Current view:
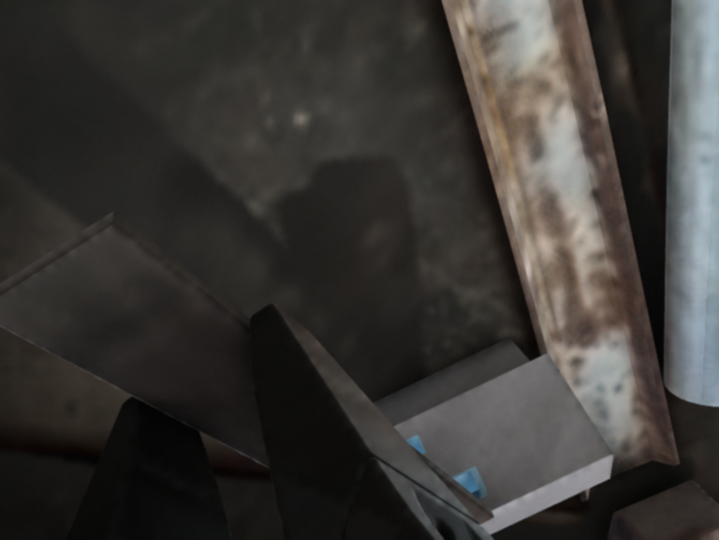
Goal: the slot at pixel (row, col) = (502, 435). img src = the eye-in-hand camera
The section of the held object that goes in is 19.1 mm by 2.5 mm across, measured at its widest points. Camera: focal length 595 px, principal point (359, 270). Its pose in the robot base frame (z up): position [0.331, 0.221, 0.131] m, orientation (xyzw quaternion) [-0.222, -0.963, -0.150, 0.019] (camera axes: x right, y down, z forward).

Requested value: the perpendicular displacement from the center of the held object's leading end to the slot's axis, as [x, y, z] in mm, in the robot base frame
[3.2, -6.1, -8.9]
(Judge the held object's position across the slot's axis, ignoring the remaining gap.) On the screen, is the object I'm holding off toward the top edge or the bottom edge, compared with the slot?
bottom
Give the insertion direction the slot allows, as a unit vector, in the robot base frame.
[0.00, 0.82, -0.57]
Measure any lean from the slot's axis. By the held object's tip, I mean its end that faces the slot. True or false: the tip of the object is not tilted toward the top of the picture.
True
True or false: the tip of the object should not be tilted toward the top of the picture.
False
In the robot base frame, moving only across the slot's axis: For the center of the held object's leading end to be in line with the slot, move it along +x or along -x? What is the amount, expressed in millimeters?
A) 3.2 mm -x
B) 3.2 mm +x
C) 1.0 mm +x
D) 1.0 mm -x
B
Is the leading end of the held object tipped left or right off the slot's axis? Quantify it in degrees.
13° right
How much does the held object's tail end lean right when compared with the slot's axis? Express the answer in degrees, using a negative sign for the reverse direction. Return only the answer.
-13
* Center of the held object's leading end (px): (459, 531)
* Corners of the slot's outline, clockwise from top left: (390, 508), (470, 470), (482, 495), (400, 534)
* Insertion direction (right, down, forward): [0.29, 0.54, 0.79]
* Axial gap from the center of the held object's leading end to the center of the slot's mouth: 7.5 mm
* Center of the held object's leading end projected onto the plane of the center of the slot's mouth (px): (464, 537)
